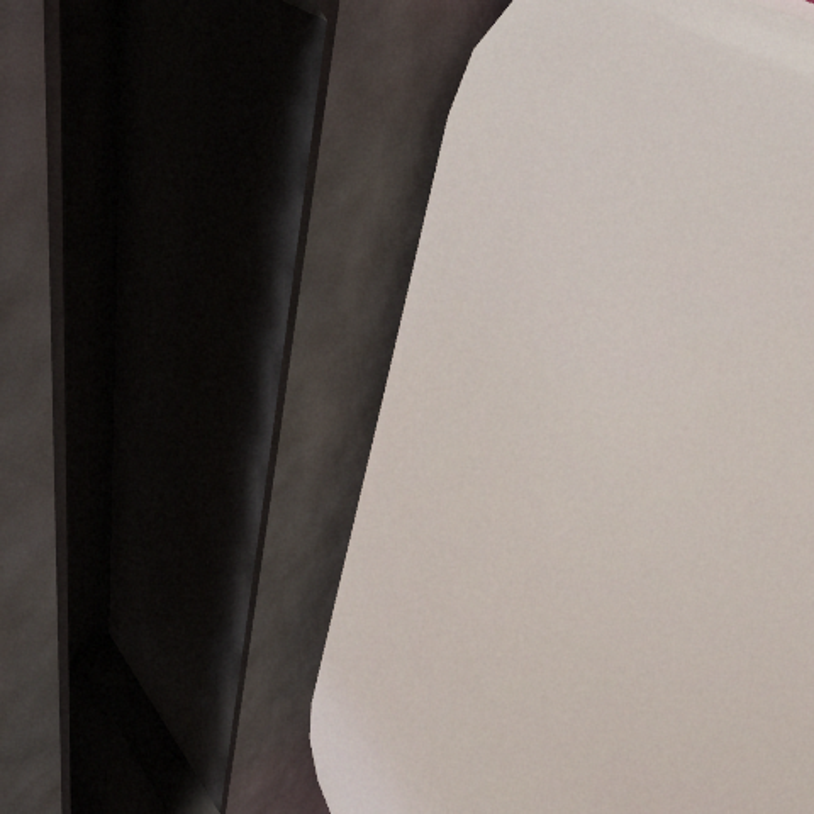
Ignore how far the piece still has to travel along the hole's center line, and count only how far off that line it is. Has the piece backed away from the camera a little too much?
Yes
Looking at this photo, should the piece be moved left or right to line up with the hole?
It should be moved left.
